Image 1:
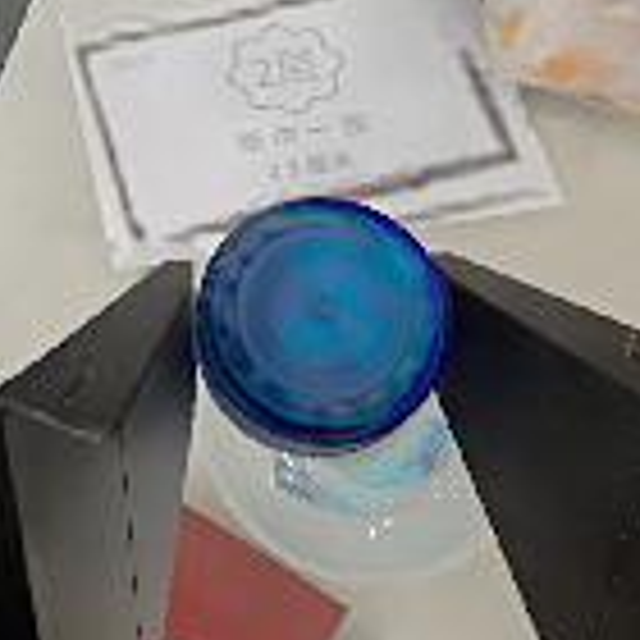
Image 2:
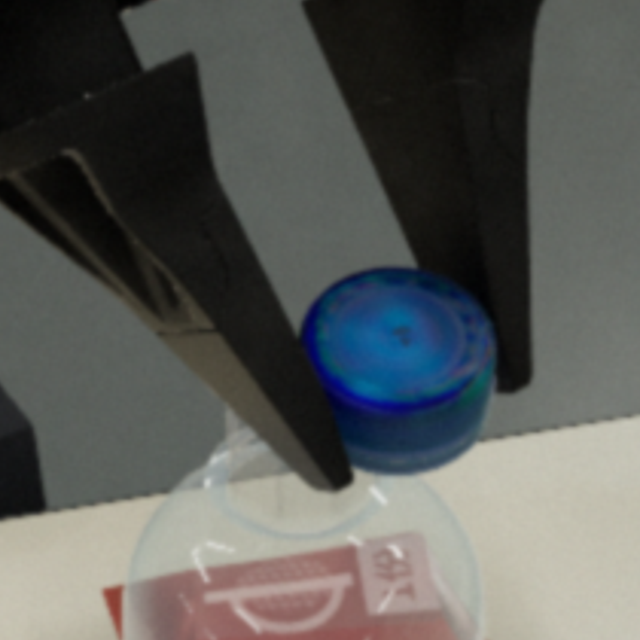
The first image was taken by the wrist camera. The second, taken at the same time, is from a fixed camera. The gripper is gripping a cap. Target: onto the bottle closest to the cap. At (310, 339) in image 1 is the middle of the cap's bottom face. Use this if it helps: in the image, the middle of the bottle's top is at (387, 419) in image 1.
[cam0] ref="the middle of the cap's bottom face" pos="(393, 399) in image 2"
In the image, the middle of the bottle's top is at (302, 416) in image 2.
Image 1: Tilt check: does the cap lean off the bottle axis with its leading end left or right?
left

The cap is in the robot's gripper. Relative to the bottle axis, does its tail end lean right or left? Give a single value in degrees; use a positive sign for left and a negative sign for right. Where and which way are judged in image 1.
-6

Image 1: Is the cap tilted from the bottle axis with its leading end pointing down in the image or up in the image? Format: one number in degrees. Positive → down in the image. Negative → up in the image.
+12

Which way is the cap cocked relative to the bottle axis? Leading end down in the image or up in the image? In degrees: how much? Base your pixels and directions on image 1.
down, 12°

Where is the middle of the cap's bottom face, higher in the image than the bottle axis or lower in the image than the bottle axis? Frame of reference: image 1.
higher

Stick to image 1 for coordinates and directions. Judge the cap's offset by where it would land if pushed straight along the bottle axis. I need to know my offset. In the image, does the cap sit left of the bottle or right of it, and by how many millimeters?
Left of it, 10.9 mm

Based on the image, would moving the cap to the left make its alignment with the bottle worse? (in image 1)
Yes
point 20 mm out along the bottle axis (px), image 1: (405, 435)
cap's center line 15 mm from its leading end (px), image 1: (324, 312)
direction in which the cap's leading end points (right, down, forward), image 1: [0.01, 0.34, 0.94]
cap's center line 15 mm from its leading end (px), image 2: (397, 338)
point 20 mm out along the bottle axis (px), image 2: (299, 316)
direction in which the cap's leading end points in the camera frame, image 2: [-0.04, 0.51, 0.86]
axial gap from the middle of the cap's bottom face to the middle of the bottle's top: 0.60 cm
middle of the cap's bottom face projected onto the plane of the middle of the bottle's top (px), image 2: (393, 428)
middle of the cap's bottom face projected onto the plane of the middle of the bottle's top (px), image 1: (309, 339)
